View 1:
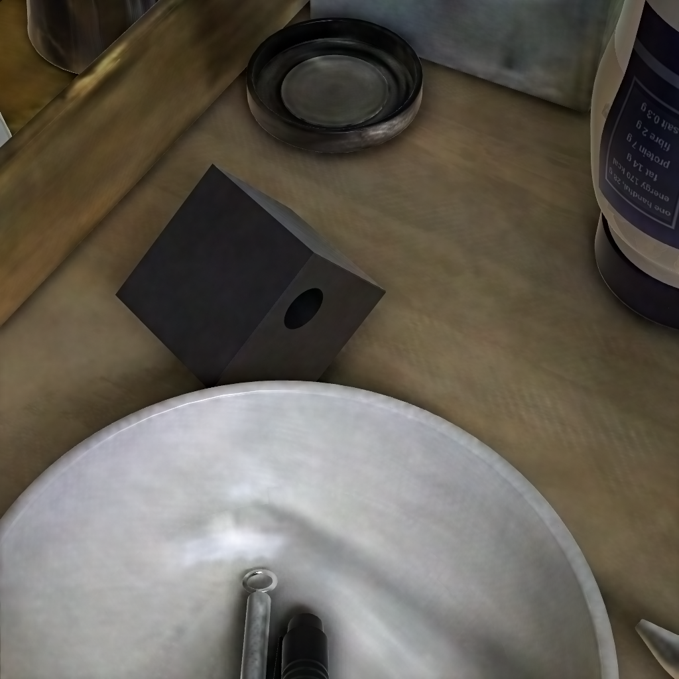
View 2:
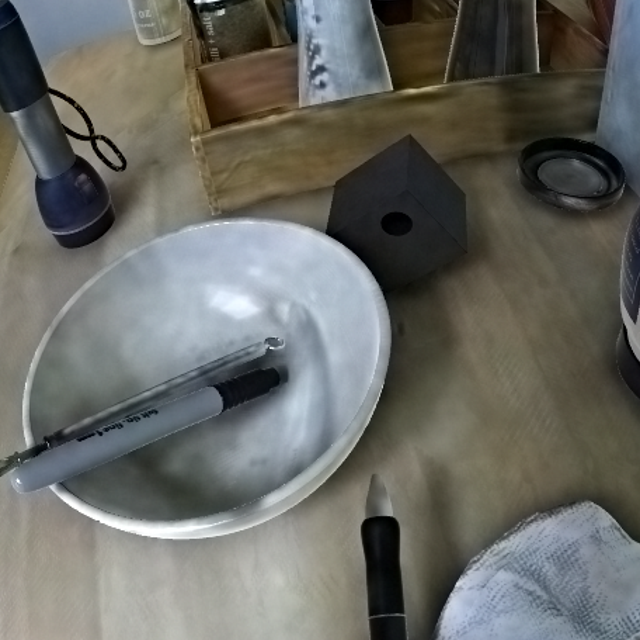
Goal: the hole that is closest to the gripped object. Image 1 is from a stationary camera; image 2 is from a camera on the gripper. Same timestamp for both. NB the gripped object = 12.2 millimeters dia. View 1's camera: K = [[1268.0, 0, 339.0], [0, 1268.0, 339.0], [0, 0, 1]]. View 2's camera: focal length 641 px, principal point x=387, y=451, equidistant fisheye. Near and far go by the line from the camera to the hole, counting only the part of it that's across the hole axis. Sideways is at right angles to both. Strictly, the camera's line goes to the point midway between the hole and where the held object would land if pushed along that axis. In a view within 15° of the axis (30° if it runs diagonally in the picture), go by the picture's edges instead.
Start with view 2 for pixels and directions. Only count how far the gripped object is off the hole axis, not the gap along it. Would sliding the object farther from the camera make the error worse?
Yes
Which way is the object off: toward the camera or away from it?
Away from the camera, 2.5 mm.
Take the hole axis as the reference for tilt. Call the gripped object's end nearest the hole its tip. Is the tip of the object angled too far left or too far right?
Too far left
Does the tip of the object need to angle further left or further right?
Further right
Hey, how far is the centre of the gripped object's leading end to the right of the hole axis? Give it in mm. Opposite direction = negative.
-0.2
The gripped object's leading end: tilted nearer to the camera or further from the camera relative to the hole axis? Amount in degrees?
Nearer, 8°
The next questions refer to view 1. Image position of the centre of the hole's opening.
x=303, y=308
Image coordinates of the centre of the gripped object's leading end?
x=638, y=623
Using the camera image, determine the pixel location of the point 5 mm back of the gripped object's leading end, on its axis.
x=656, y=638
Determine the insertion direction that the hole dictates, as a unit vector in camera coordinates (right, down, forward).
[-0.65, -0.60, 0.47]
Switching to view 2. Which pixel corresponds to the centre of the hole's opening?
x=396, y=224
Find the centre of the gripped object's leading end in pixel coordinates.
x=376, y=474
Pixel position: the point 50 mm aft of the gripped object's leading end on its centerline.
x=388, y=633
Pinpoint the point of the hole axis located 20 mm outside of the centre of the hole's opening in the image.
x=394, y=255
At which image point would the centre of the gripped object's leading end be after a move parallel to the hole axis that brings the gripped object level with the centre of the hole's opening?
x=395, y=228
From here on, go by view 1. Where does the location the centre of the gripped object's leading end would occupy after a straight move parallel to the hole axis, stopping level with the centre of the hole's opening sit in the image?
x=302, y=315
